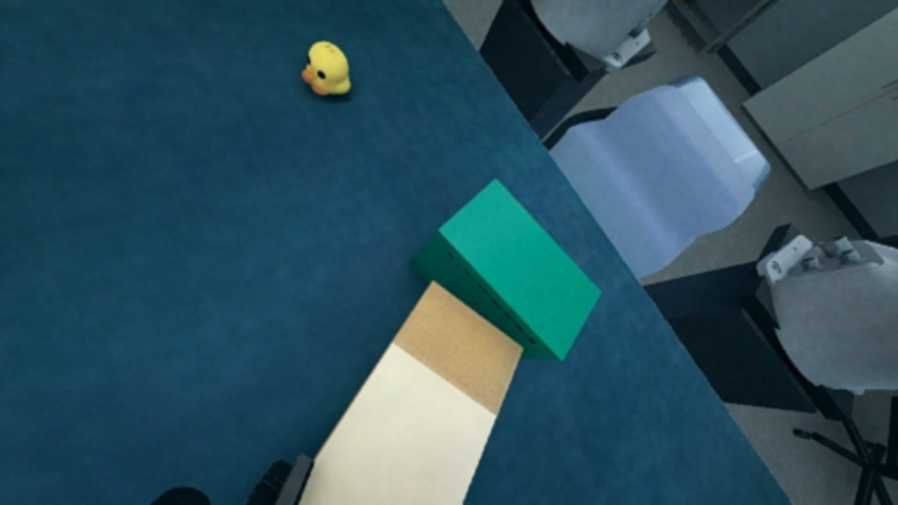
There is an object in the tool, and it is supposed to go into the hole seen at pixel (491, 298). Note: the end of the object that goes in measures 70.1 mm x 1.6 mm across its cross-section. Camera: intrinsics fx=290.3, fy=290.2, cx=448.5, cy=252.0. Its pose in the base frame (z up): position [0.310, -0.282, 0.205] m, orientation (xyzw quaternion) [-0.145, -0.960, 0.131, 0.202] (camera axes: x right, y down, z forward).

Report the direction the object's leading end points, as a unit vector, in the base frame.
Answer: [-0.81, -0.59, -0.07]
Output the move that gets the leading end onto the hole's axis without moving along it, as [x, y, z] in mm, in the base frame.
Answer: [1.5, -3.1, 11.2]
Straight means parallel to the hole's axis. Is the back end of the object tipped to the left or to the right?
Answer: right
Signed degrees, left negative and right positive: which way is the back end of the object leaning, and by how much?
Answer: +9.8°
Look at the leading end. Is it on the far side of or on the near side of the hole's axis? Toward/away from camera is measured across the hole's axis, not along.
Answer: far side
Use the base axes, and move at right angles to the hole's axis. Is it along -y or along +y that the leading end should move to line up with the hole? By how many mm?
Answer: -y, 3.1 mm
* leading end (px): [479, 314]
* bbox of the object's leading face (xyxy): [433, 279, 523, 348]
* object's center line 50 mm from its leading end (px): [436, 393]
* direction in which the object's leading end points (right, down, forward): [0.49, -0.70, 0.52]
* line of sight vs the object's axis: 65.8°
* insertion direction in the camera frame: [0.63, -0.62, 0.47]
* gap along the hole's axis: 7.7 mm
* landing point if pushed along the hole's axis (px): [486, 305]
